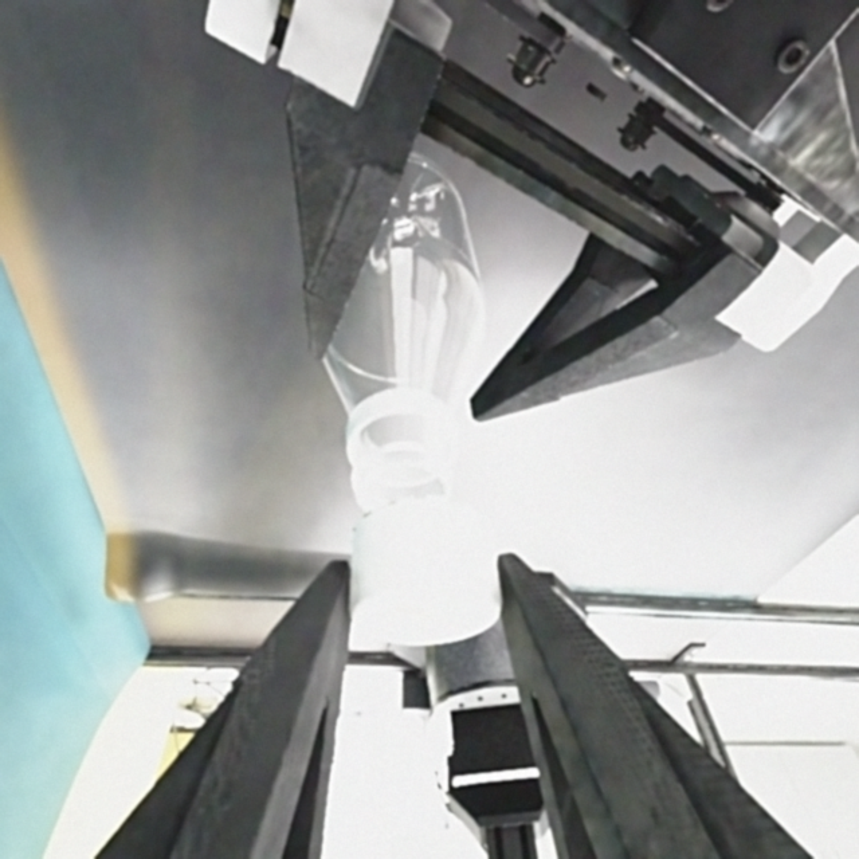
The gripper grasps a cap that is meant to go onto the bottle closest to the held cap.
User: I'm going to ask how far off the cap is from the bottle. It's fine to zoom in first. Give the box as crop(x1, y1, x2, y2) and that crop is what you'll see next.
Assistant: crop(200, 300, 580, 680)
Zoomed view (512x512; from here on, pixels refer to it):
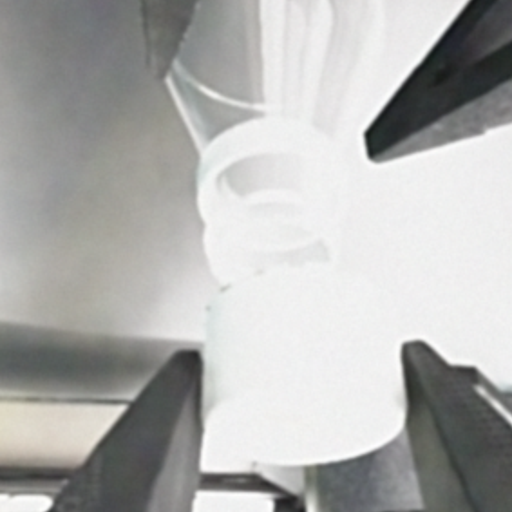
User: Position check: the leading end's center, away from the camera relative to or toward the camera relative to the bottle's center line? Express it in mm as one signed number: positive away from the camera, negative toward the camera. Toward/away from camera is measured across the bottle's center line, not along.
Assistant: -9
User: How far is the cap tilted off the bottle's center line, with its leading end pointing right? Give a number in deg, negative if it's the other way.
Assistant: 0
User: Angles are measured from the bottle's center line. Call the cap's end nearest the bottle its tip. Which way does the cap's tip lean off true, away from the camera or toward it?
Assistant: Toward
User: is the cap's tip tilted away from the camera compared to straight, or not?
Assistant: no
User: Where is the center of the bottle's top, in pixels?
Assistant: x=274, y=260
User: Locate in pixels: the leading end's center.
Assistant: x=300, y=316
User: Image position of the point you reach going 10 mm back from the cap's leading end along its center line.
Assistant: x=302, y=374
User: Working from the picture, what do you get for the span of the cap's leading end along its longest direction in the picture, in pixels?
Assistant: 189
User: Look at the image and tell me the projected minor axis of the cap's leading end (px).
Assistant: 98
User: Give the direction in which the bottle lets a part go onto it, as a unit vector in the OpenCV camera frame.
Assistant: [-0.05, -0.68, 0.73]
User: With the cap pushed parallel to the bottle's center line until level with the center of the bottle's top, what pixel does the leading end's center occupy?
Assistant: x=295, y=226
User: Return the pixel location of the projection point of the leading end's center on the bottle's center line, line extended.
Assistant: x=275, y=350
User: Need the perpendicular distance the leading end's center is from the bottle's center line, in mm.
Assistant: 10
